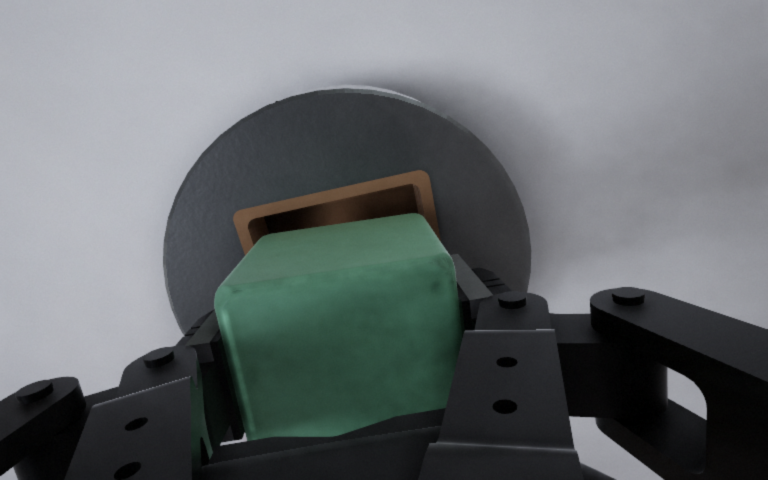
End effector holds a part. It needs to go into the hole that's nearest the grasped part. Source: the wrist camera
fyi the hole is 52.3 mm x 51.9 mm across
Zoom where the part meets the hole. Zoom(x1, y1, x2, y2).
zoom(140, 50, 570, 480)
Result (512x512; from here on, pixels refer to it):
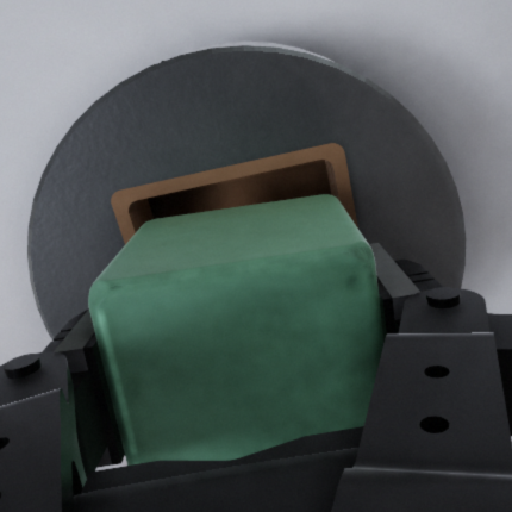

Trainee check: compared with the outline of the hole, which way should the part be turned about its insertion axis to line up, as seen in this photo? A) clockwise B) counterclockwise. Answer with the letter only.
B

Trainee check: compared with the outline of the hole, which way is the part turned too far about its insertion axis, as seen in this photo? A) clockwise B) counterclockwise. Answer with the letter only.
A
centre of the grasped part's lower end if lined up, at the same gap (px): [252, 284]

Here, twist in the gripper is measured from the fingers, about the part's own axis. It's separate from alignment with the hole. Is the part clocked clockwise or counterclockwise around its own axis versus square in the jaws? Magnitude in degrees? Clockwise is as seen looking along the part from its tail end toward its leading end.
0°
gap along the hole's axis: 6 mm

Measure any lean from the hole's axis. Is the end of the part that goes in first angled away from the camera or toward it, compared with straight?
away

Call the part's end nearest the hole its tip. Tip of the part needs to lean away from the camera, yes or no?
No
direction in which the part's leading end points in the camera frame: [-0.05, -0.24, 0.97]
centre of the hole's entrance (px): [252, 274]
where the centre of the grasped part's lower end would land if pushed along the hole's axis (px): [254, 285]
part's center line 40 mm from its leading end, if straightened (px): [255, 395]
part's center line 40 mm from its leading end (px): [252, 376]

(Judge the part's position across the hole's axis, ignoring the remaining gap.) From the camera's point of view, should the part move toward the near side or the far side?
Toward the near side.

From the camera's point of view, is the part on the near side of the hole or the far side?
The far side.
